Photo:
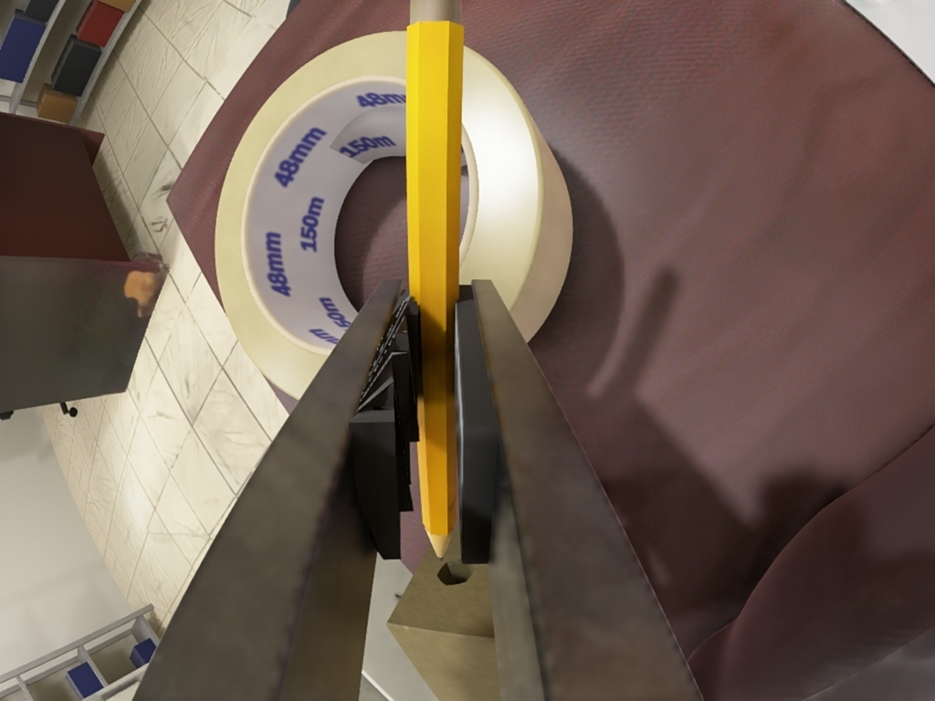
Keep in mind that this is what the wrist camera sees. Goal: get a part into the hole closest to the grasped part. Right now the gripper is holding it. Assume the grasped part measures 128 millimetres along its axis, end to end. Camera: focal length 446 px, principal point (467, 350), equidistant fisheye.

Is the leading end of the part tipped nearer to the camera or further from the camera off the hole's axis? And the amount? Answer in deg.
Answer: 17 degrees further
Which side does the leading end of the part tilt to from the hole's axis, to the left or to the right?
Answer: Left
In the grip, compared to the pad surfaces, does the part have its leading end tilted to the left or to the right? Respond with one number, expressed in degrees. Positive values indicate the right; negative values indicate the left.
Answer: 0
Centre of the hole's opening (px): (455, 571)
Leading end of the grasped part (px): (441, 560)
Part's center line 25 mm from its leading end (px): (438, 502)
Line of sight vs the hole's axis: 46 degrees
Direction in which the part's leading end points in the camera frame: [-0.02, 0.86, 0.51]
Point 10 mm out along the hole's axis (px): (445, 547)
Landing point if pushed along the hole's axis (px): (447, 573)
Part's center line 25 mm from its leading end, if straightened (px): (410, 489)
